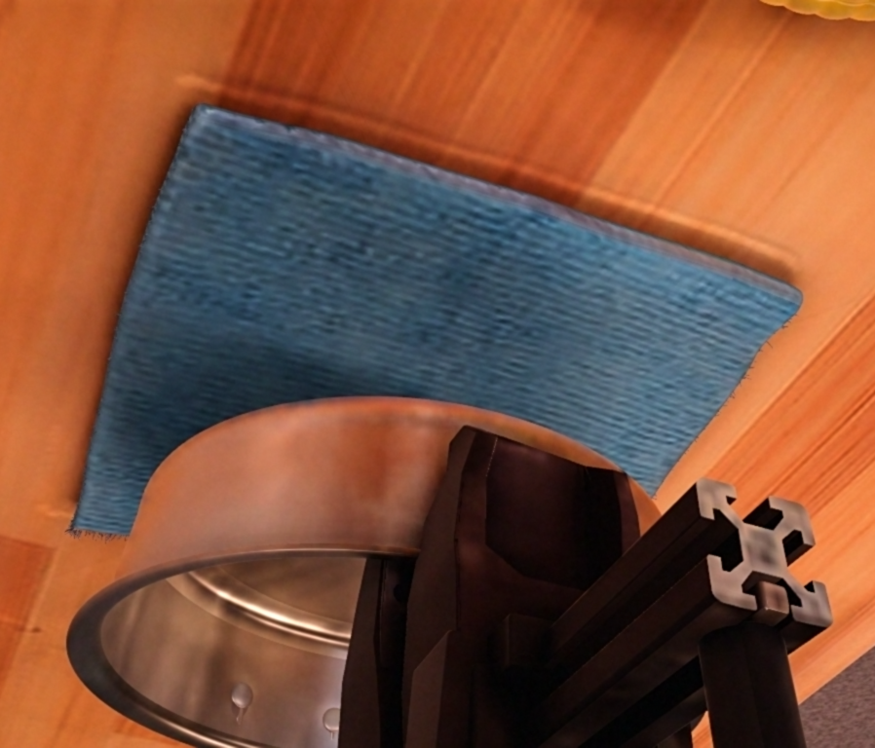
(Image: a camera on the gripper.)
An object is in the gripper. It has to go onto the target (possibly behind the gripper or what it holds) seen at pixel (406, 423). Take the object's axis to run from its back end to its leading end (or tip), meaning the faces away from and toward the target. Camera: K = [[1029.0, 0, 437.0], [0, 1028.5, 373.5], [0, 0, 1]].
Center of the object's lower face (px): (407, 535)
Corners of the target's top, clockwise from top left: (162, 89), (814, 296), (558, 630), (67, 530)
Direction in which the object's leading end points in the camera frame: [0.07, -0.79, 0.60]
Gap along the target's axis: 26.9 mm
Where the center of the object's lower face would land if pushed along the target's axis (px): (406, 427)

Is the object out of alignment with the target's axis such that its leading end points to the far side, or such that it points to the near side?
Near side

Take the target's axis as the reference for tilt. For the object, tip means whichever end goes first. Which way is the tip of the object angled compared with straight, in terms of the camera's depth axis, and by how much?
Toward the camera, 11°

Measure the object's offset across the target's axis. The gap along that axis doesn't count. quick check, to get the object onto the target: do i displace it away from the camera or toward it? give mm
toward the camera, 1.1 mm

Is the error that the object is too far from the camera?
Yes

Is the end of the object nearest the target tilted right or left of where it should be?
right
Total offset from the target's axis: 1.1 mm
